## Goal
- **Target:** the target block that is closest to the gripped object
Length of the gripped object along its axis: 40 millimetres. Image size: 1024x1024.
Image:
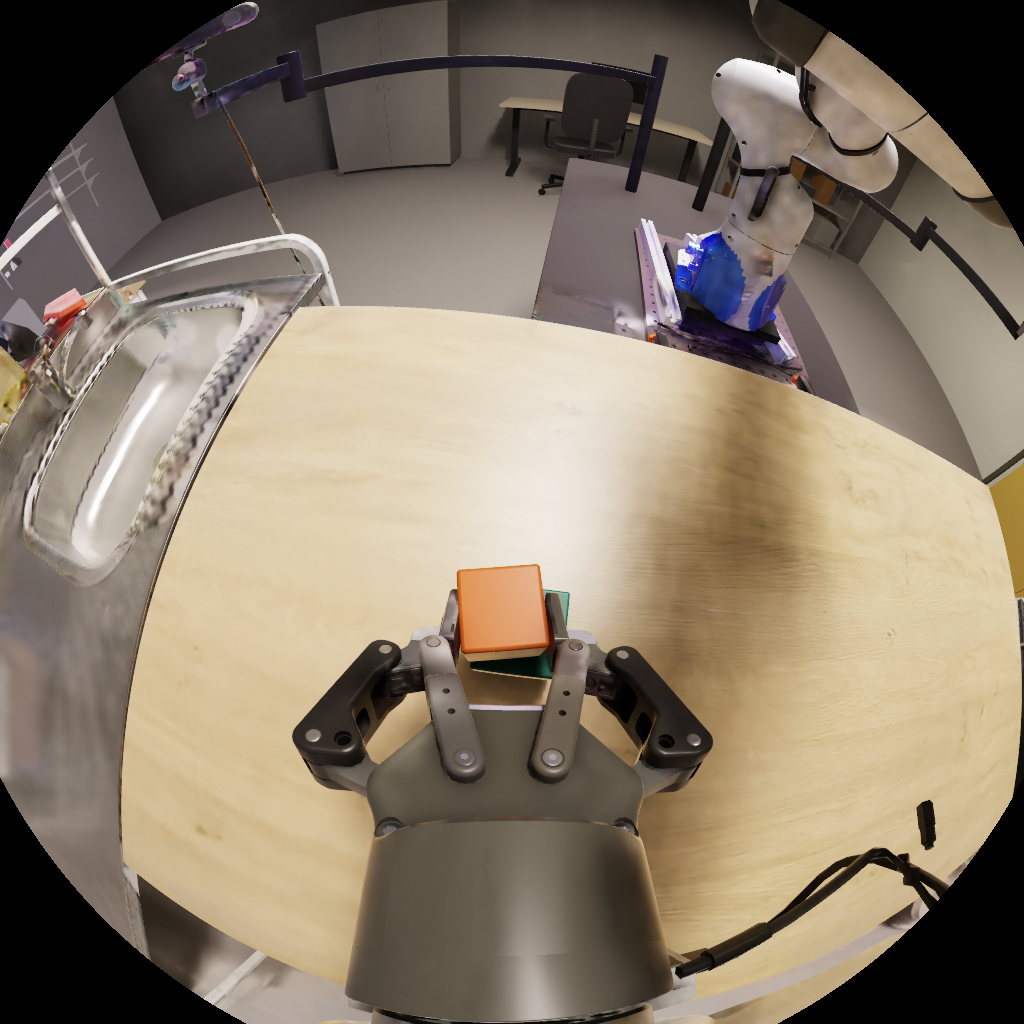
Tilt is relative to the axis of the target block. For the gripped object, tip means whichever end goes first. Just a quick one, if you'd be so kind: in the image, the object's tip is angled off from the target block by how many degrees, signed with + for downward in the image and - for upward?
+3°

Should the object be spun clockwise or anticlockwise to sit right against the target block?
clockwise

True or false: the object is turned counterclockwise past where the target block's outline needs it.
True

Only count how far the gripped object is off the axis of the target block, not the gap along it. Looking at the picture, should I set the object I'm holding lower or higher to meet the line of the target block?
lower

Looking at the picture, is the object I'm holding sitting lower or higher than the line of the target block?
higher

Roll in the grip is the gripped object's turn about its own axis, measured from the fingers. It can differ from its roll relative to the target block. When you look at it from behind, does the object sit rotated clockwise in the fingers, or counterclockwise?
counterclockwise

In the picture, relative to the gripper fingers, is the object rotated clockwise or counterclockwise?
It's rotated counterclockwise.

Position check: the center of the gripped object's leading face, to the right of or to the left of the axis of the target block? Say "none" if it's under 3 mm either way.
Left

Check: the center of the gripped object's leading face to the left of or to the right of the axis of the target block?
Left
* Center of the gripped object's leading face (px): (500, 624)
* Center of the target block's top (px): (521, 630)
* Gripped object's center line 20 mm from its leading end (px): (501, 616)
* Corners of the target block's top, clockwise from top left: (482, 580), (570, 591), (561, 680), (469, 668)
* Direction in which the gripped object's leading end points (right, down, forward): [-0.04, 0.46, 0.89]
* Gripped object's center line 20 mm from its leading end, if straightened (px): (501, 618)
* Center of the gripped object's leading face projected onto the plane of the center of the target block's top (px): (500, 625)
